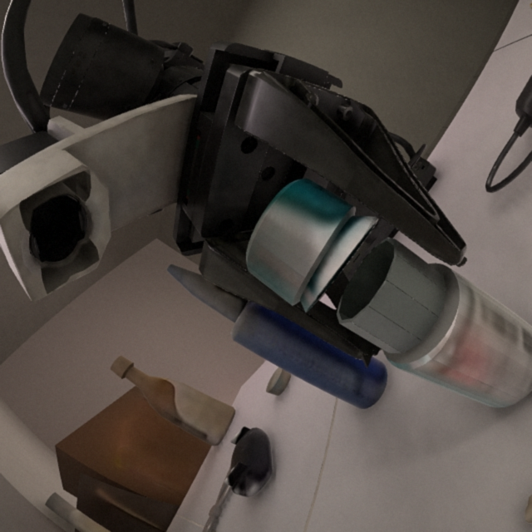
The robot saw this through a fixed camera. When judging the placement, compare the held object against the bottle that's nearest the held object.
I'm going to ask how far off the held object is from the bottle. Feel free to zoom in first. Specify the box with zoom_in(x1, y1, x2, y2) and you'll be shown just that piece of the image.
zoom_in(260, 160, 450, 350)
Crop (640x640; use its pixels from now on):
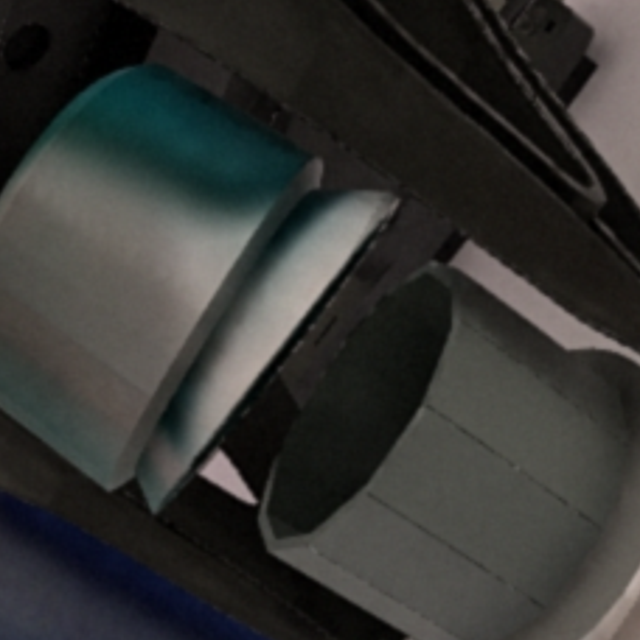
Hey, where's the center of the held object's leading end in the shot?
x=286, y=352
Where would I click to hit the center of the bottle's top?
x=354, y=403
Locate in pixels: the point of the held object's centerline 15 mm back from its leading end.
x=157, y=253
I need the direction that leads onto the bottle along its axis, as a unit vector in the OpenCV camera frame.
[0.85, 0.52, -0.01]
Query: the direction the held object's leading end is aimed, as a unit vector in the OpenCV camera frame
[0.75, 0.62, -0.25]
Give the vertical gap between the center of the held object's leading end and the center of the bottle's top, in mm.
7.9
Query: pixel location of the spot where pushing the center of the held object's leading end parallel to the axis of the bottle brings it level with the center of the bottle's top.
x=355, y=398
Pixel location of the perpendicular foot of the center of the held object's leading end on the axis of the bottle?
x=285, y=358
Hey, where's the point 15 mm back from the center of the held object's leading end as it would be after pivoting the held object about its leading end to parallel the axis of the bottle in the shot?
x=145, y=263
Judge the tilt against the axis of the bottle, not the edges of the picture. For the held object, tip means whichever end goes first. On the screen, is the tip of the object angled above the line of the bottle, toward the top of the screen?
No
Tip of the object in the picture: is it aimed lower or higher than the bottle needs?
lower
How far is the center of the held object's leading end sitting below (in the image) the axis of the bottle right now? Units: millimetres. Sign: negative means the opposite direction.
-0.5
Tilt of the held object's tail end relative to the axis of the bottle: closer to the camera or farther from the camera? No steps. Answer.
Farther
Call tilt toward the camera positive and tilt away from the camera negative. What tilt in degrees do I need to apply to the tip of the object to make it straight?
-15°
